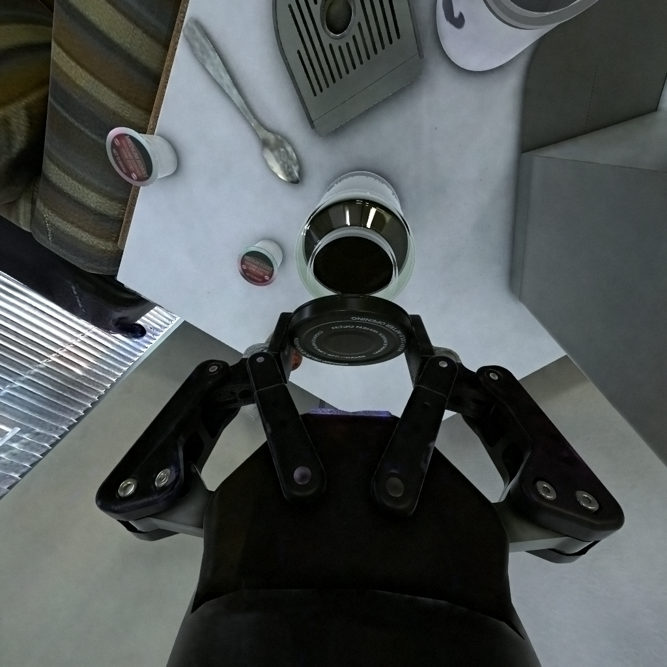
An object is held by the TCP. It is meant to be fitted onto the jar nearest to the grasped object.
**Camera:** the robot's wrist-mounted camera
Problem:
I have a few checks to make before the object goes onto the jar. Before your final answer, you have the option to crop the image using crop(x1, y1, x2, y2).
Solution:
crop(210, 190, 490, 470)
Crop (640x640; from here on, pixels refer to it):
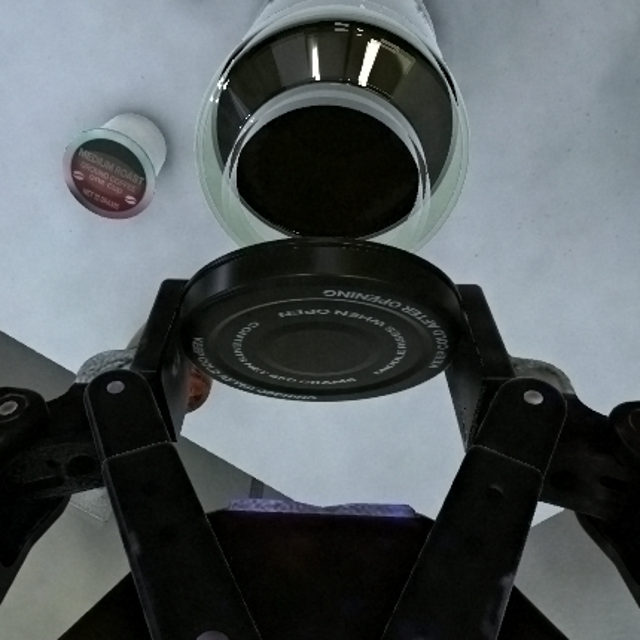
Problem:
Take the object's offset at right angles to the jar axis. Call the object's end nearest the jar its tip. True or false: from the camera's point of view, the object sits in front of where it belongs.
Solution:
False
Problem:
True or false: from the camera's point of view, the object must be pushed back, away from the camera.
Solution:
False
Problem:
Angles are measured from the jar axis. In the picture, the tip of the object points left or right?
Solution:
left
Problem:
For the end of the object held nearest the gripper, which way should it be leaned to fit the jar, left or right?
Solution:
left
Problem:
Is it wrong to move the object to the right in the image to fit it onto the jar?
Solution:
Yes
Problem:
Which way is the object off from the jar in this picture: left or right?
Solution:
right
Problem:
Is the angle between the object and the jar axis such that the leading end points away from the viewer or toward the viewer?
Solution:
toward
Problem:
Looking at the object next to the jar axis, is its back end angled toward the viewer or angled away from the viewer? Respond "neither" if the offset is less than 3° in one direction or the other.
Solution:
away
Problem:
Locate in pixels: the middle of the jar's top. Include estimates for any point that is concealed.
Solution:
(324, 203)
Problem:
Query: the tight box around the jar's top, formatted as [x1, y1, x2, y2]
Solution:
[220, 95, 430, 291]
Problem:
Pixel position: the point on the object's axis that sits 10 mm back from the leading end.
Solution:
(318, 354)
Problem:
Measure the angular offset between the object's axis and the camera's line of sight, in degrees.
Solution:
62°
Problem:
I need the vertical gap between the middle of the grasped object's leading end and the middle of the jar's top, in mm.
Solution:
42.2 mm
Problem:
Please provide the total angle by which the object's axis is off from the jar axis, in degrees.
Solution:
27°
